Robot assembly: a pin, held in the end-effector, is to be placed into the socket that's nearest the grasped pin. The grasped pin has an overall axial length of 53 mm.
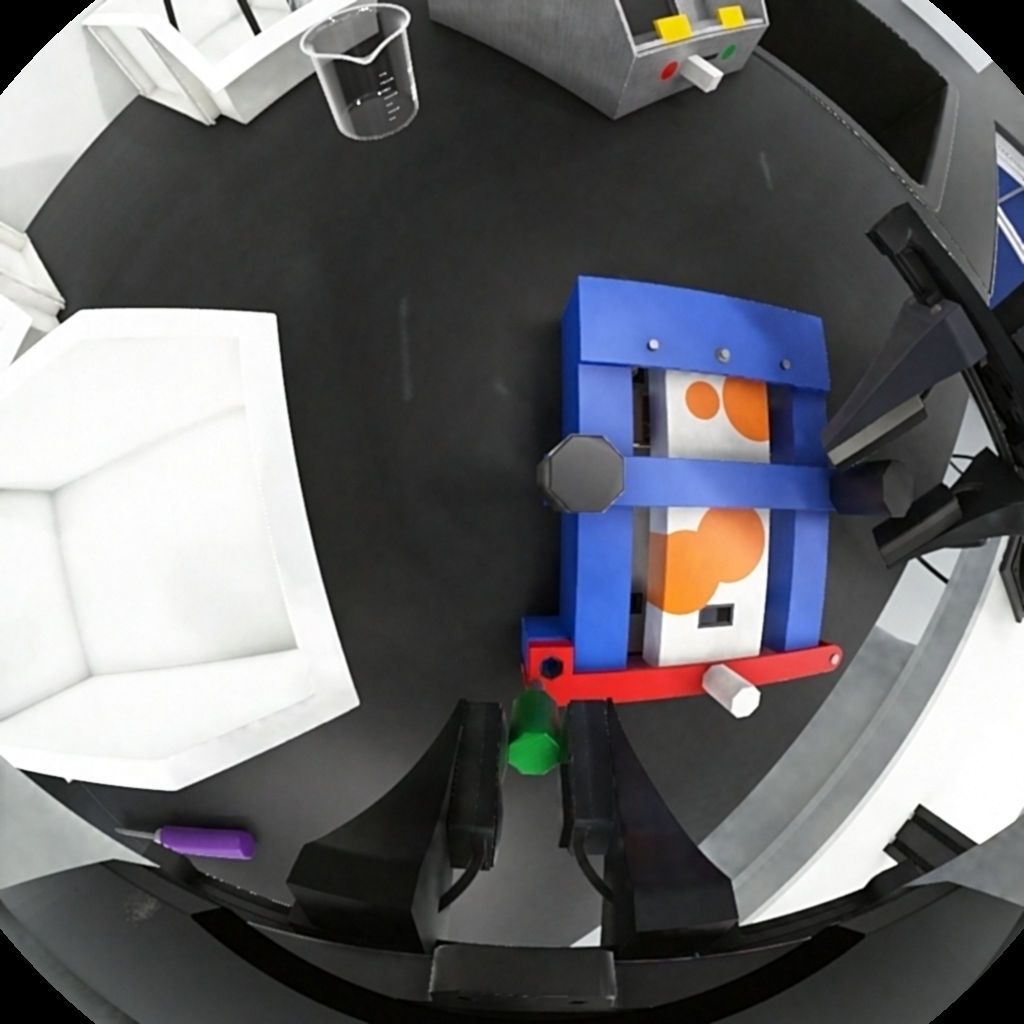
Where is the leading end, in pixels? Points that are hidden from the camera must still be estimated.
(535, 681)

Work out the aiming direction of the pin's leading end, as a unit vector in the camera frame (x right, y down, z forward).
[0.06, -0.02, 1.00]

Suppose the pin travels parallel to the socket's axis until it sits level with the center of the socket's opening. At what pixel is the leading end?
(535, 680)

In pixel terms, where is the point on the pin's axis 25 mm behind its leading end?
(535, 709)

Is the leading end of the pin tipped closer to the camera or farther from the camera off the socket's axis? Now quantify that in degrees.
2 deg farther

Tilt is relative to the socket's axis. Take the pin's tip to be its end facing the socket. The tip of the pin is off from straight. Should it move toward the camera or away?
toward

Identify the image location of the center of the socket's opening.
(551, 667)

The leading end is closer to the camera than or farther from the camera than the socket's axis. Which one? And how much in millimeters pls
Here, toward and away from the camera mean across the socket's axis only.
3 mm farther

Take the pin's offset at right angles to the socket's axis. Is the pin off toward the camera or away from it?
away

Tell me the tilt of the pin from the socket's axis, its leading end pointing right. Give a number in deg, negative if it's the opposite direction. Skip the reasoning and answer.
6

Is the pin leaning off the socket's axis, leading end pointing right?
Yes
